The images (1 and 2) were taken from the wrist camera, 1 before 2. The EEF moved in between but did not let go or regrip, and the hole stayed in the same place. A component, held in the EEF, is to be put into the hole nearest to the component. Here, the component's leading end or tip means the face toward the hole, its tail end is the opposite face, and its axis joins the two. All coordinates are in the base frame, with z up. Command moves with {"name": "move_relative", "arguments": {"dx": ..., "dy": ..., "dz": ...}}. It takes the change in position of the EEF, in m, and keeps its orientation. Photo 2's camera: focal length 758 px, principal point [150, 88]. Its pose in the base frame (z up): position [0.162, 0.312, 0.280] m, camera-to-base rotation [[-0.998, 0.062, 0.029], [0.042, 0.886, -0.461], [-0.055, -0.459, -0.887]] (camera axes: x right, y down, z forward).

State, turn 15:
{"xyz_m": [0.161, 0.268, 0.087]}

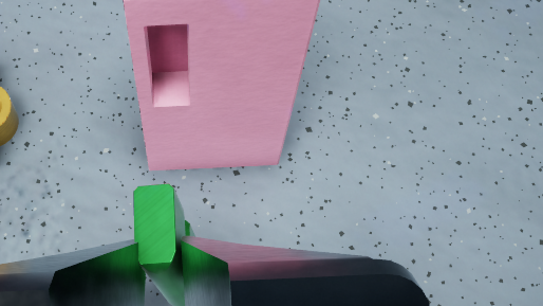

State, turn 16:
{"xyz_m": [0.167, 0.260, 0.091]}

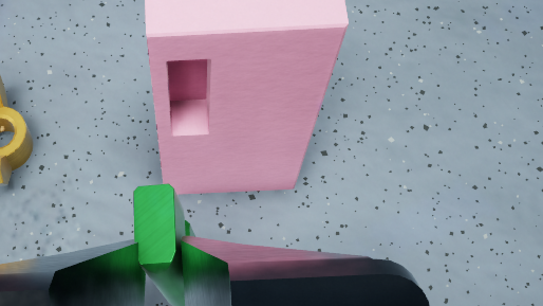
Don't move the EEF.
{"name": "move_relative", "arguments": {"dx": 0.000, "dy": 0.000, "dz": 0.000}}
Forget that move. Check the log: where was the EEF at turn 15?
[0.161, 0.268, 0.087]
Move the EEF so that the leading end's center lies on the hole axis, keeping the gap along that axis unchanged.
{"name": "move_relative", "arguments": {"dx": -0.007, "dy": 0.000, "dz": -0.003}}
